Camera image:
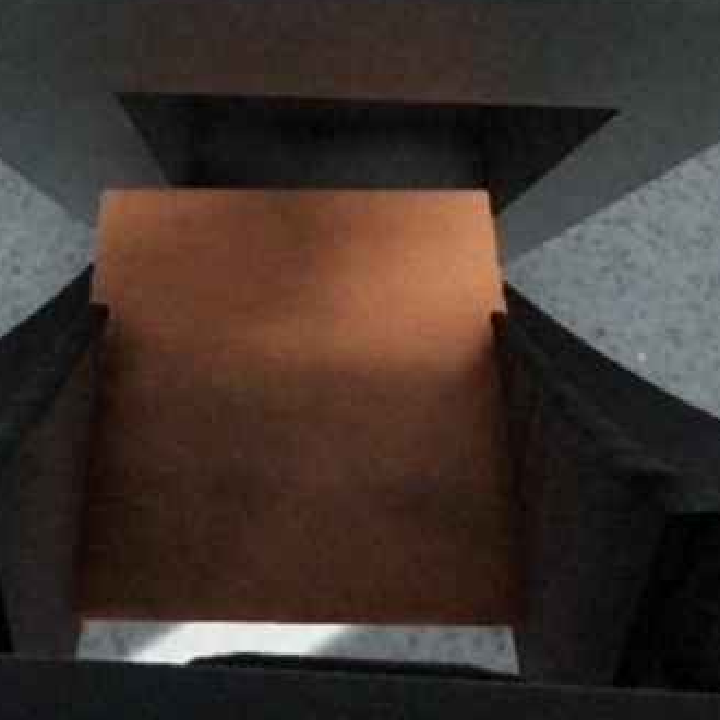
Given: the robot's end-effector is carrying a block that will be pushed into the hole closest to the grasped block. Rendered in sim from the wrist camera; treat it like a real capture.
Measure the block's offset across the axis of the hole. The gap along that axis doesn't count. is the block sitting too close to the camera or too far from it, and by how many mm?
too far from the camera, 21.4 mm
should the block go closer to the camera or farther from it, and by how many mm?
closer to the camera, 21.4 mm
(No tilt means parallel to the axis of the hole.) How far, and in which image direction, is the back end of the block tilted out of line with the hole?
4.4° to the right
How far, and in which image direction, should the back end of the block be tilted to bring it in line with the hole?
4.4° to the left
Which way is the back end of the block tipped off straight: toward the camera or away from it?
The back end is tipped toward the camera.
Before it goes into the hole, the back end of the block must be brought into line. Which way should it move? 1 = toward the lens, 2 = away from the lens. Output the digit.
2
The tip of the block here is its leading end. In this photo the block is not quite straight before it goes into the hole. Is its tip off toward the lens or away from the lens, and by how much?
Away from the lens, 4.3°
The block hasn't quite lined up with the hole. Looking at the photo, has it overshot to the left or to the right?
It has overshot to the left.
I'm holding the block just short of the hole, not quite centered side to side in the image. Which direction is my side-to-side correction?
Rightward.
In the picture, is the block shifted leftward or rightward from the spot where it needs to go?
It's shifted leftward.
